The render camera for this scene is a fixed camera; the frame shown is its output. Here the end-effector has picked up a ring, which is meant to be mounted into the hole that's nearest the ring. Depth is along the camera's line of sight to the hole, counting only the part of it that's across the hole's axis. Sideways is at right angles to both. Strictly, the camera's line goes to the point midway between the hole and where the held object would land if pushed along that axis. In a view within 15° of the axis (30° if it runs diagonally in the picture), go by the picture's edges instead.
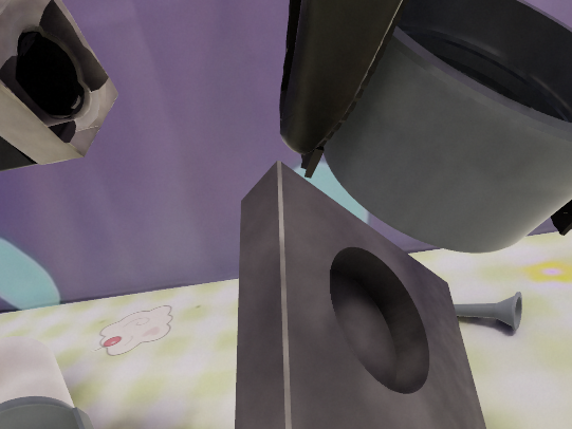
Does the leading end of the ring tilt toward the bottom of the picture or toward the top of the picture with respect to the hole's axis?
Down

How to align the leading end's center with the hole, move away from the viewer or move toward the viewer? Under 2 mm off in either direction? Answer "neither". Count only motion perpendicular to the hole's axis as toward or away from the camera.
Away

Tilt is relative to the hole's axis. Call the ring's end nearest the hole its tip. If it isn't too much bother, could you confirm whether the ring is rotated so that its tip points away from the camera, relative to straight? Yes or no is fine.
Yes

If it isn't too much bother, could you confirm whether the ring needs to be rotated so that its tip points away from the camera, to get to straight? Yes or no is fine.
No

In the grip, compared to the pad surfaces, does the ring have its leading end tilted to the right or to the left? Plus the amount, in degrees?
0.1° right

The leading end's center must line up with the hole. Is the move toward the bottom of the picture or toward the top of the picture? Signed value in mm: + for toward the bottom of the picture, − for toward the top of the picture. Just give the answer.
17.4
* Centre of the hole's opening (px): [384, 317]
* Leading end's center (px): [425, 171]
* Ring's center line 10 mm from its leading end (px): [474, 92]
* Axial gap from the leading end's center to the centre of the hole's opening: 24.4 mm
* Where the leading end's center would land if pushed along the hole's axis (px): [304, 262]
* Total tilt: 26.5°
